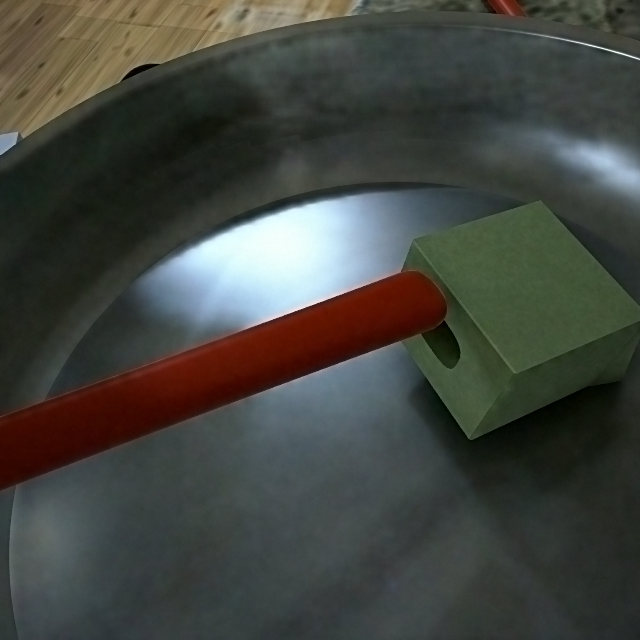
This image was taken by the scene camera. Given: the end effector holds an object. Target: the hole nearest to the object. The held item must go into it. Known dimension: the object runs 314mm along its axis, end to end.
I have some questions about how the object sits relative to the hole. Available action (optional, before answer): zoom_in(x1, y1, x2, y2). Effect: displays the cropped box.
zoom_in(260, 130, 580, 450)
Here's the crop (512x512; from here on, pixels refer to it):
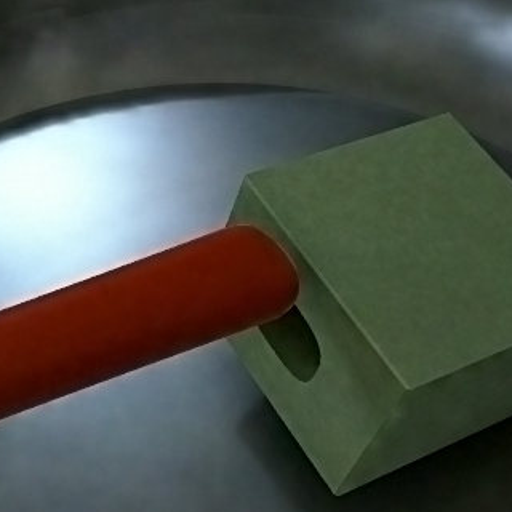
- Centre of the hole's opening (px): [282, 325]
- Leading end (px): [282, 260]
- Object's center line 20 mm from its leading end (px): [178, 299]
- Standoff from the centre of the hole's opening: 5.2 mm
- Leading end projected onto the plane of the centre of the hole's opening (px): [308, 251]
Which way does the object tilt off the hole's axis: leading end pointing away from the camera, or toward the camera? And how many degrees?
1° away
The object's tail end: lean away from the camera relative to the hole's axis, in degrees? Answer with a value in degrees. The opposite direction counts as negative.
-1
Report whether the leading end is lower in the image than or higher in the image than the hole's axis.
Higher
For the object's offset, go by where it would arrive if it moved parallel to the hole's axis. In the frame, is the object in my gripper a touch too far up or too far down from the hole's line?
up
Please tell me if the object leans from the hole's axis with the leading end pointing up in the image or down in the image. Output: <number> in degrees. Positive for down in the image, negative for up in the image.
-1
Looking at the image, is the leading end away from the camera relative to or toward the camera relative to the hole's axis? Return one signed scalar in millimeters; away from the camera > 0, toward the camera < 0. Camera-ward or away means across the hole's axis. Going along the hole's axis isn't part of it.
-15.2
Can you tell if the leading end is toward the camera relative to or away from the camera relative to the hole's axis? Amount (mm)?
15.2 mm toward
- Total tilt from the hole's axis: 1°
